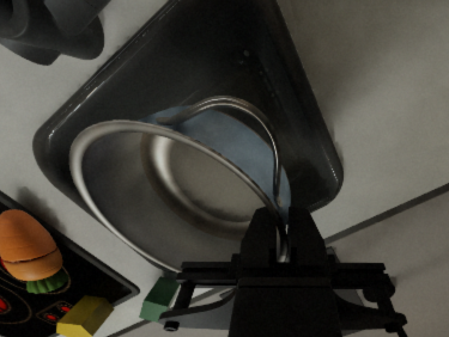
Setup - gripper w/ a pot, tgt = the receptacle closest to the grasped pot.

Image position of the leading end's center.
(222,183)

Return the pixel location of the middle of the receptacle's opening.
(193,176)

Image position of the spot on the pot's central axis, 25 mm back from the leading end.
(207,203)

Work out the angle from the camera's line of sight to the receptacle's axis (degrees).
28°

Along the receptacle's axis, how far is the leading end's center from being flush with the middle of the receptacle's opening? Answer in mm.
29.5 mm

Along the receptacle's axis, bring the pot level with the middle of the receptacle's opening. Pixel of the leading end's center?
(230,173)

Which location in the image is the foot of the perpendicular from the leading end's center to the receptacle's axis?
(179,187)

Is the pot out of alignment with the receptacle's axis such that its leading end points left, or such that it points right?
Right

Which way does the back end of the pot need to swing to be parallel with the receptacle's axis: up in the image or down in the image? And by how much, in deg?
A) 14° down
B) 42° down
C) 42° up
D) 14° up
D

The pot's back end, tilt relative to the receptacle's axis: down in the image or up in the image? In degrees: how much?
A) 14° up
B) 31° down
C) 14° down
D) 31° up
C

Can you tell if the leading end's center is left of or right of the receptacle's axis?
Right

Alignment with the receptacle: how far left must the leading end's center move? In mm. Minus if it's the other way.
34.1

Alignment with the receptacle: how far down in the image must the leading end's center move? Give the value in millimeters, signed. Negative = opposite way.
2.6
